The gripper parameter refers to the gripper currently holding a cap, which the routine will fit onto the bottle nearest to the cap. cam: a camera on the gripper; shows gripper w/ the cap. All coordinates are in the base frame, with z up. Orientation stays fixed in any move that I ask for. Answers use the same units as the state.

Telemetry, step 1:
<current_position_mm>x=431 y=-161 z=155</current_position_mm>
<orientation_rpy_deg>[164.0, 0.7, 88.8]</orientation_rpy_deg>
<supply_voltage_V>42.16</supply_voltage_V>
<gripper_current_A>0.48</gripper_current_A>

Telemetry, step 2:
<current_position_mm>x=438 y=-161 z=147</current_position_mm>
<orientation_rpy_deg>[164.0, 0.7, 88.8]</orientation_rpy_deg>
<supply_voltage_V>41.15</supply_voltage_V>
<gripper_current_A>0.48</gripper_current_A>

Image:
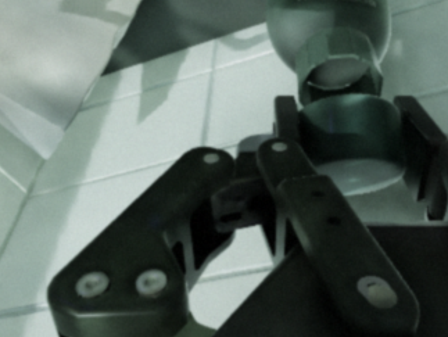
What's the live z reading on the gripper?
147
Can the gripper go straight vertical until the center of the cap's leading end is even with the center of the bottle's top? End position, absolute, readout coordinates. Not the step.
x=438 y=-161 z=128
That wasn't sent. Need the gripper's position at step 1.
x=431 y=-161 z=155
